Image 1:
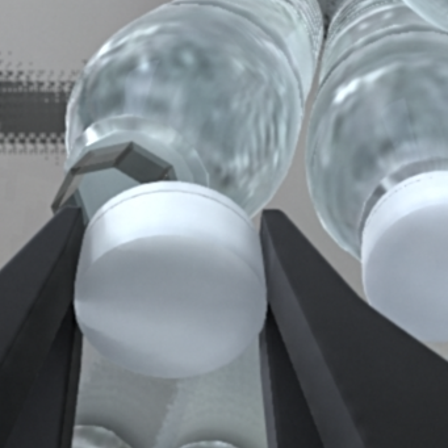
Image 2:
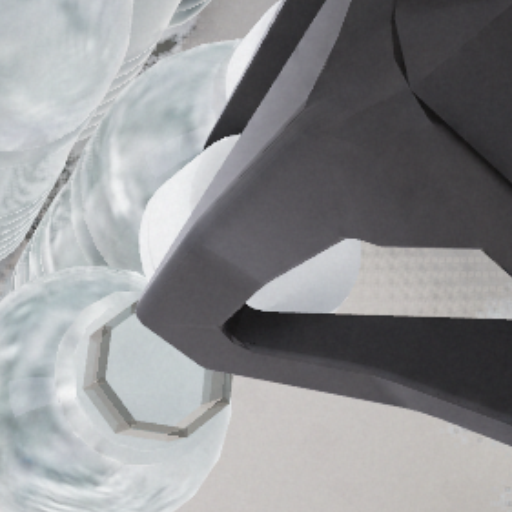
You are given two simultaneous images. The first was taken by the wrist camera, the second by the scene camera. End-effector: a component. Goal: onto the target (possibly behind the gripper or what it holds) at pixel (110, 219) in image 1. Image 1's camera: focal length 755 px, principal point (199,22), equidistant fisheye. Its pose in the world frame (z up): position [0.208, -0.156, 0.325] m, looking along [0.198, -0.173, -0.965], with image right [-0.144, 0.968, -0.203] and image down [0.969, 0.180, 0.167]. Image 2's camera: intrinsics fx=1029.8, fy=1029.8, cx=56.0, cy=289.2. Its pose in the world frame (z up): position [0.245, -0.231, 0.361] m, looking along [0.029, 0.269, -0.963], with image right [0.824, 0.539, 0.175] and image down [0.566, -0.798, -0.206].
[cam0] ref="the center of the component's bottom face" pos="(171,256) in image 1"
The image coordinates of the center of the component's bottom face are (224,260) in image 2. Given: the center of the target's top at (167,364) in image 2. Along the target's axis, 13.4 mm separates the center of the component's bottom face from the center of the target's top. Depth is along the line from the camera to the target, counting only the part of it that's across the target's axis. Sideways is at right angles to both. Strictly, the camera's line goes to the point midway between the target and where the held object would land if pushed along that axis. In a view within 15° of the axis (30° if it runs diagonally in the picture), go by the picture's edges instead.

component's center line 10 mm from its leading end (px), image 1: (170,295)
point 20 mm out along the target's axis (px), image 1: (71,270)
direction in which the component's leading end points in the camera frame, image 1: [-0.02, -0.31, 0.95]
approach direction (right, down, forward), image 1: [0.20, -0.17, 0.96]
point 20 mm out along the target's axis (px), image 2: (207,344)
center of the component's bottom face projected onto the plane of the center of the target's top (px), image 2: (196,279)
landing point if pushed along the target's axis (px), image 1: (190,221)
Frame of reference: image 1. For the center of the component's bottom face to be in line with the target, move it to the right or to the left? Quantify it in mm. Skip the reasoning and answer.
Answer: left, 14.5 mm
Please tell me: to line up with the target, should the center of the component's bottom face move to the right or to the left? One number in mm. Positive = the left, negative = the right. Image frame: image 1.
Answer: 14.5
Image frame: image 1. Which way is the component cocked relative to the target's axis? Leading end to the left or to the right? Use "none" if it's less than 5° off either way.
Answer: left
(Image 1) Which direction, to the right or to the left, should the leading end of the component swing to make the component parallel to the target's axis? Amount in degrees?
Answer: right, 13°
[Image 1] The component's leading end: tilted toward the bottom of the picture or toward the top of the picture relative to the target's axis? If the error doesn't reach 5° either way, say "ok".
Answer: up
